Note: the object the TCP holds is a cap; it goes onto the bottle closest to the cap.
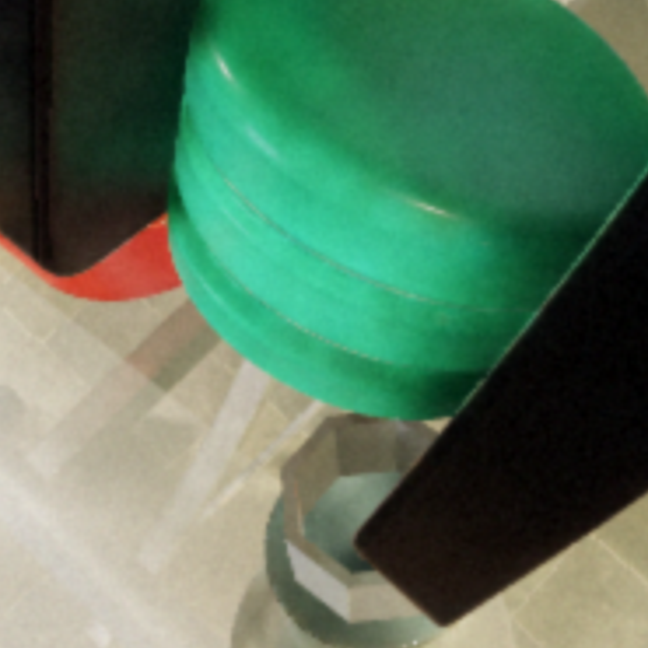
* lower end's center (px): (371, 244)
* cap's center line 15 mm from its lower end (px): (451, 56)
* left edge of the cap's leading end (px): (166, 209)
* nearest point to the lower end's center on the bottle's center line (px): (376, 245)
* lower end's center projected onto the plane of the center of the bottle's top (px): (374, 492)
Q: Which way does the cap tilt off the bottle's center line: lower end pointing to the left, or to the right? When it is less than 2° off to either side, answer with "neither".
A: left
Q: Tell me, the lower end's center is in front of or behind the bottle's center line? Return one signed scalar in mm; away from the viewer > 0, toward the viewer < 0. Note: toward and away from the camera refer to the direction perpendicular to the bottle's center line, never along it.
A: 0.1
